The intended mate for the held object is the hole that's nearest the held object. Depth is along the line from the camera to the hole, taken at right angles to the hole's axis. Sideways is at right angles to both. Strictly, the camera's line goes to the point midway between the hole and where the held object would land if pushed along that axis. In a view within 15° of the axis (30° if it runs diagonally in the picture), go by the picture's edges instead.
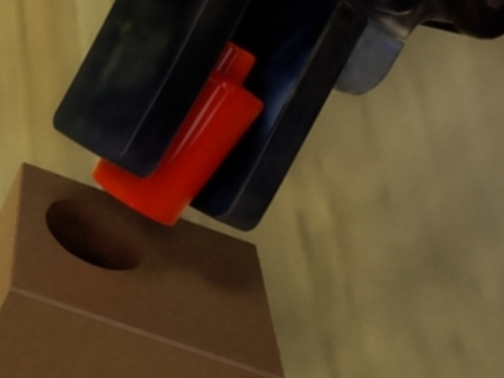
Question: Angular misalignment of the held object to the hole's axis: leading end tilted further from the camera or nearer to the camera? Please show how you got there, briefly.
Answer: If it were straight, the held object would be seen about 61° from end-on
It's seen about 81° from end-on
Its back end leans 81 - 61 = 20° further from the camera, so its leading end points nearer to the camera
=> Nearer
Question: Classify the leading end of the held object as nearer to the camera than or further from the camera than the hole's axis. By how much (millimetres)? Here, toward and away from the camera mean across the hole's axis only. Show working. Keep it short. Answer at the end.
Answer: Leading end at (131, 200), hole at (95, 233)
Gap along the axis ≈ 9.1 mm
Pushed straight in, it lands at (108, 242)
Its miss has a component of 1.1 px nearer to the camera
Scale that way ≈ 3.19 px/mm
Offset = 1.1 / 3.19 = 0.3 mm
=> Nearer, 0.3 mm
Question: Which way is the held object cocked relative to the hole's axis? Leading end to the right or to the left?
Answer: Left
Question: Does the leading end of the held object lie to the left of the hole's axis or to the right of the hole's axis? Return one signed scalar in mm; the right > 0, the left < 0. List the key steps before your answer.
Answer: Leading end at (131, 200), hole at (95, 233)
Gap along the axis ≈ 9.1 mm
Pushed straight in, it lands at (108, 242)
Its miss has a component of 15.7 px to the right
Scale that way ≈ 6.06 px/mm
Offset = 15.7 / 6.06 = 2.6 mm
=> 2.6
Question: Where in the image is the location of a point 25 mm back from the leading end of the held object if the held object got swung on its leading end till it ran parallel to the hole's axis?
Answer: (204, 68)
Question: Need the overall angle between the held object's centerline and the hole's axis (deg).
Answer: 21 deg
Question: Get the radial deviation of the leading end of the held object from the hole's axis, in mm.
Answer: 2.6 mm
